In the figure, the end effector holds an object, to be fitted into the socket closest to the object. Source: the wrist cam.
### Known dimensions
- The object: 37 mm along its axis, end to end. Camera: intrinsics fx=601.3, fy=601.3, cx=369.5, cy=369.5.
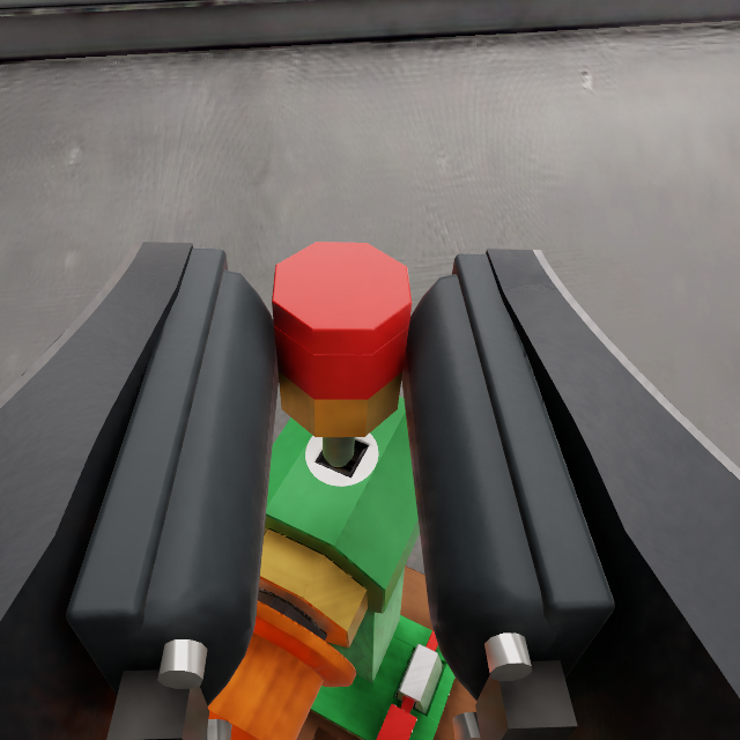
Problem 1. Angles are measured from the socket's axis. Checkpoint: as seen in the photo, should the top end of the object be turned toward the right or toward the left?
left

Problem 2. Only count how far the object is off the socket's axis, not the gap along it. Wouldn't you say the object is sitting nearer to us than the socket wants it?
Yes

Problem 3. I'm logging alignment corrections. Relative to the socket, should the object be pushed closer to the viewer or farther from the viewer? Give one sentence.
It should be pushed farther from the viewer.

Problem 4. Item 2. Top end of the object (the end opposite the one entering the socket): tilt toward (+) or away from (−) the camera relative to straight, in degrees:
-4°

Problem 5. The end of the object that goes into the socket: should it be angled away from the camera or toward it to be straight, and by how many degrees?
Away from the camera, 4°

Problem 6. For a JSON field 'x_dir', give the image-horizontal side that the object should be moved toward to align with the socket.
right

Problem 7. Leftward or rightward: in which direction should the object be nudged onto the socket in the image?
Rightward

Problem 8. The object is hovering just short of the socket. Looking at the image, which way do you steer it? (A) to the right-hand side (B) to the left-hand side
A
